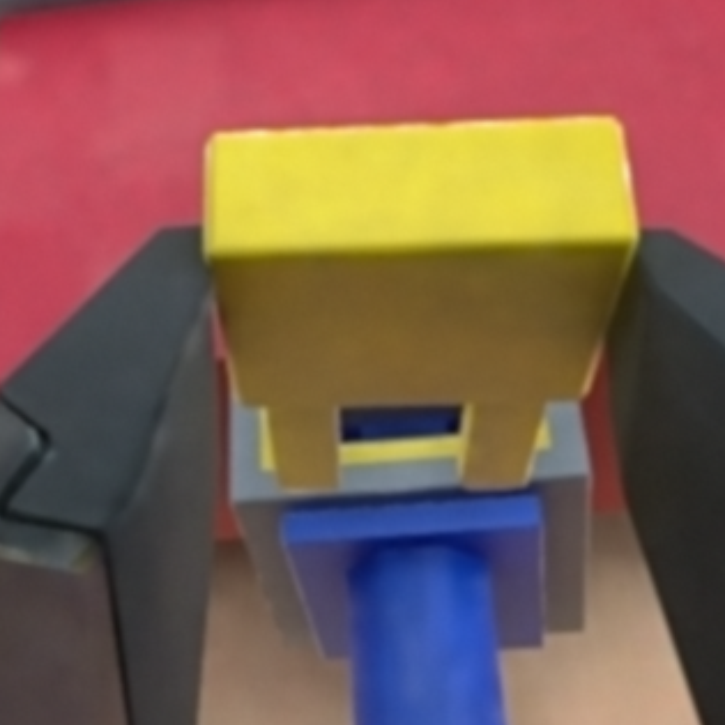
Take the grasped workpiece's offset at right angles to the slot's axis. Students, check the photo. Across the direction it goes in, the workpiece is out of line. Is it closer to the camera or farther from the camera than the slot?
Closer
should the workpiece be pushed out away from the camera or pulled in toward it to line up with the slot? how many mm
pushed out away from the camera, 15.0 mm
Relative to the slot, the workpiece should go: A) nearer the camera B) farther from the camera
B
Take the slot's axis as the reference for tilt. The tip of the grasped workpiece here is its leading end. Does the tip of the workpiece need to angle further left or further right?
Further right
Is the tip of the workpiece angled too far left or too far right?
Too far left
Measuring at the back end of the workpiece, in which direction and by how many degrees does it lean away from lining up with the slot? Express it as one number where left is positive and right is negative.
-5°
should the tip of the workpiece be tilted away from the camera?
no
